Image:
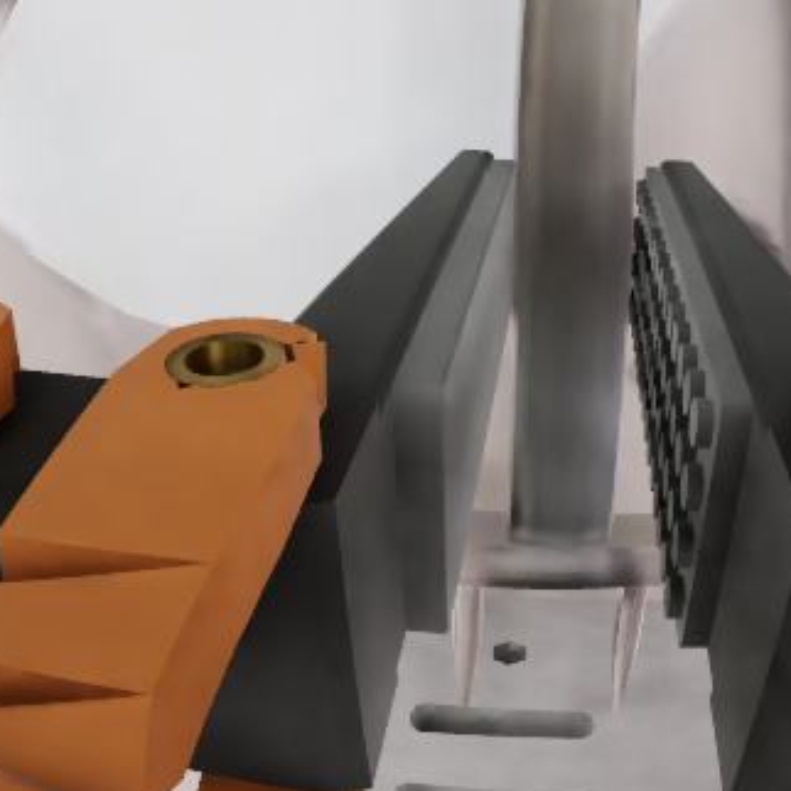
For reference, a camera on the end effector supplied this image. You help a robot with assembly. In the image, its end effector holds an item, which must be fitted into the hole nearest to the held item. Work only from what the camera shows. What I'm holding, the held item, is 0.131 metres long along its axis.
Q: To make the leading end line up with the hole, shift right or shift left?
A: left

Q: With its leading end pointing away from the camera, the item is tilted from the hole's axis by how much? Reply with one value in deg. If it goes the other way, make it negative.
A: -4

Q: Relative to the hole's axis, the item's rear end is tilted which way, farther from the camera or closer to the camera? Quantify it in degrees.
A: 4 degrees farther

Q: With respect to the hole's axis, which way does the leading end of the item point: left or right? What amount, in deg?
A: 1 degree left
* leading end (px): (539, 709)
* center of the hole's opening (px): (501, 722)
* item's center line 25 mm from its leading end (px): (546, 579)
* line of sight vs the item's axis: 50 degrees
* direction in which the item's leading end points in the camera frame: [-0.04, 0.98, 0.20]
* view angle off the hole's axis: 46 degrees
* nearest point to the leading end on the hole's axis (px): (501, 705)
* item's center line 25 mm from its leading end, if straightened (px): (544, 586)
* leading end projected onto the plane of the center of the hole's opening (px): (539, 726)
